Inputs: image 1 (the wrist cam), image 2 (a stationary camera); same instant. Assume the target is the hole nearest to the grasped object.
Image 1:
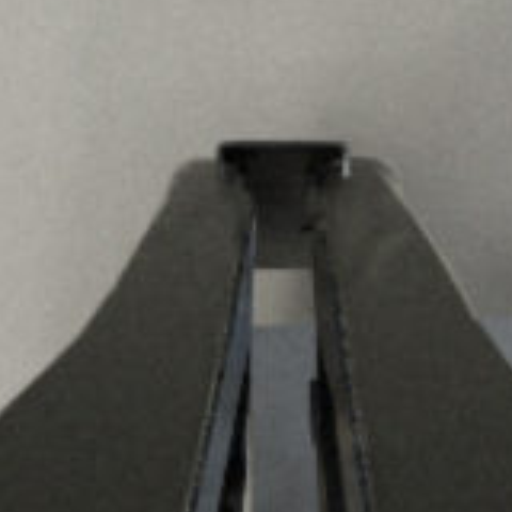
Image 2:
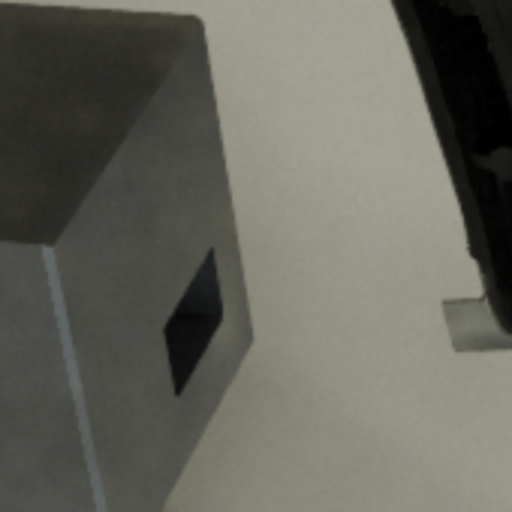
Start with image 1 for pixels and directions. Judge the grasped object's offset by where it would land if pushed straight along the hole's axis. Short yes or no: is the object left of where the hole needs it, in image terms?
Yes
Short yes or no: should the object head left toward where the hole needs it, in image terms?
No
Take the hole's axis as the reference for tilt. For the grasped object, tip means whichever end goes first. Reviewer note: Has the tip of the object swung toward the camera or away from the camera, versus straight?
The tip has swung 8.4° away from the camera.
